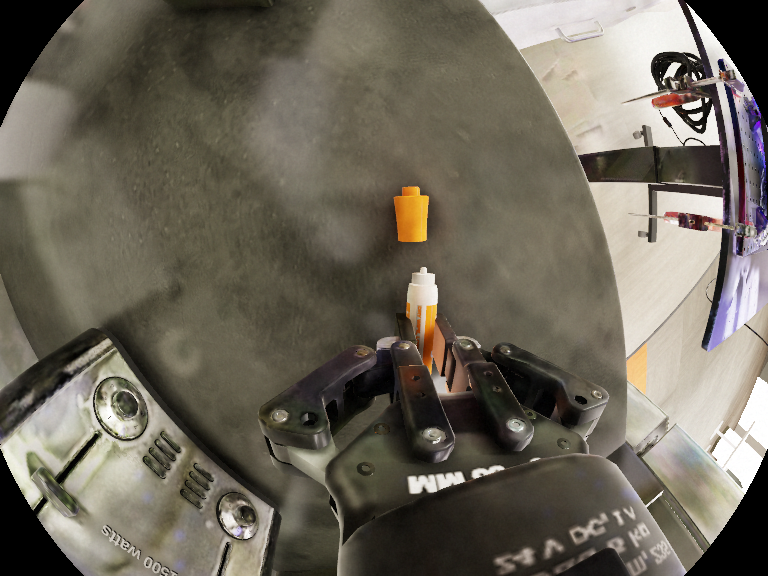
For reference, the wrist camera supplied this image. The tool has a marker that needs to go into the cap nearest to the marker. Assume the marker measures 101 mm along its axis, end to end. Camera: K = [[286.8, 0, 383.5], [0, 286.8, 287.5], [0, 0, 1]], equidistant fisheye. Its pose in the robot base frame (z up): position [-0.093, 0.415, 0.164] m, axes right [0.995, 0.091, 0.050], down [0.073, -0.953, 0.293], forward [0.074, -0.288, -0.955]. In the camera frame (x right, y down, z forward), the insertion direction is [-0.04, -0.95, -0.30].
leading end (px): x=423, y=266
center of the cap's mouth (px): x=412, y=239
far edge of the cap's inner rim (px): x=412, y=238
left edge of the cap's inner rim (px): x=399, y=240
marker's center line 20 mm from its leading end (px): x=421, y=302
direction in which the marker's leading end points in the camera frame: [0.04, -0.99, -0.15]
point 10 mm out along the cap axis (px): x=412, y=257
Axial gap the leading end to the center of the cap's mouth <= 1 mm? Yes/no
no
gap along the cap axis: 15.1 mm
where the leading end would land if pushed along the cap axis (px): x=423, y=239
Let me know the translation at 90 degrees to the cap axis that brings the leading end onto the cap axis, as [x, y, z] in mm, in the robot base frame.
[-6.0, -0.8, -1.4]
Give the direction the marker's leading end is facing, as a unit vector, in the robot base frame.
[-0.05, 0.99, -0.14]
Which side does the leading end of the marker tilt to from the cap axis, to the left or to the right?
right
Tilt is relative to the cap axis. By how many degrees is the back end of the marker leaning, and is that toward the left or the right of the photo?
3°, toward the left.
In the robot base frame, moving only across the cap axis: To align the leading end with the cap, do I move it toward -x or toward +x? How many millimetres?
-x, 6.0 mm
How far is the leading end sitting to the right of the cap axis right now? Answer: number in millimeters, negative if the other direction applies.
6.2
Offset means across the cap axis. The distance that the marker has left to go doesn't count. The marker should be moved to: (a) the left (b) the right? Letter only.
a
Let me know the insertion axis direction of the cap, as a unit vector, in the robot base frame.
[-0.13, 0.99, 0.00]
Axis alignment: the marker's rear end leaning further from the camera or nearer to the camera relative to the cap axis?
nearer
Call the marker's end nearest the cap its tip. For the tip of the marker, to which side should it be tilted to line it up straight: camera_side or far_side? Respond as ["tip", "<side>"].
["tip", "camera_side"]
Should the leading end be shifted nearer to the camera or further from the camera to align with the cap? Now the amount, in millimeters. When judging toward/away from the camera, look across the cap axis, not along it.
Can't tell exactly from this view: probably between 11.0 mm nearer and 6.0 mm further. I'd look again from closer, or from another side.
